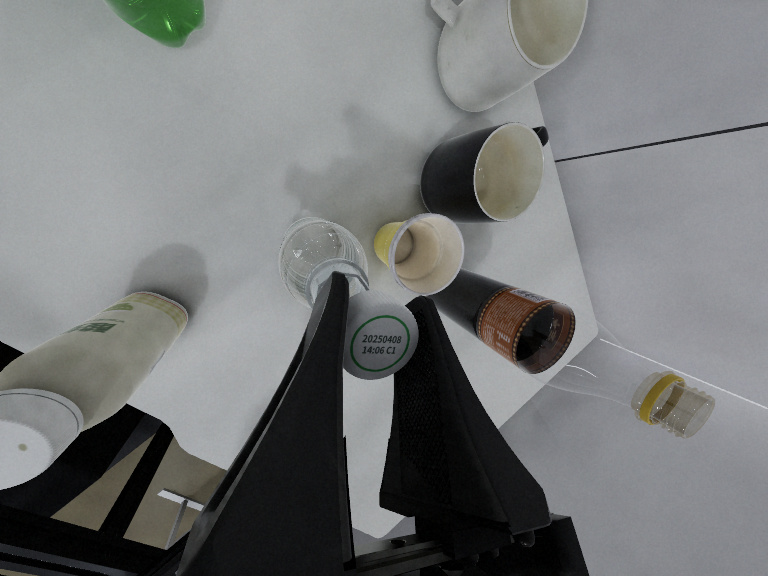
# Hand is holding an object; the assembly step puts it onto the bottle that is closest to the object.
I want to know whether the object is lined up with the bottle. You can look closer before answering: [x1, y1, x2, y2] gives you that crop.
[260, 220, 430, 390]
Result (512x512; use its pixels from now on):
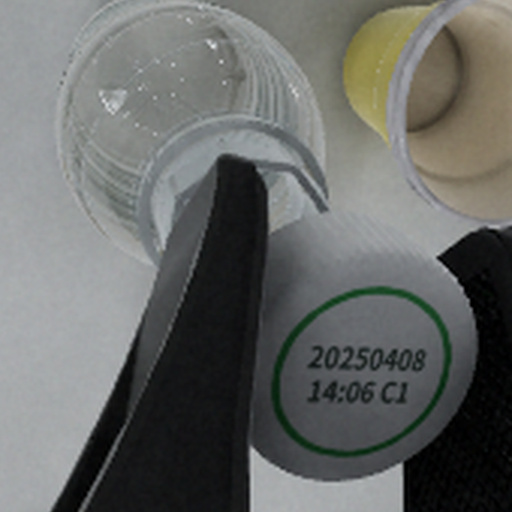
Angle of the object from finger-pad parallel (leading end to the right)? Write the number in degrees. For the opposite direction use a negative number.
0
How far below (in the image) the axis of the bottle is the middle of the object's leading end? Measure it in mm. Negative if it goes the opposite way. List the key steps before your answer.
Leading end at [329, 320], bottle at [252, 238]
Gap along the axis ≈ 17.8 mm
Pushed straight on, it lands at [296, 270]
Its miss has a component of 37.3 px toward the bottom of the picture
Scale that way ≈ 6.12 px/mm
Offset = 37.3 / 6.12 = 6.1 mm
Answer: 6.1
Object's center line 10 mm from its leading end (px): [353, 357]
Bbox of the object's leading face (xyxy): [211, 210, 436, 423]
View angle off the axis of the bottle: 23°
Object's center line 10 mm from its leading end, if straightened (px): [353, 356]
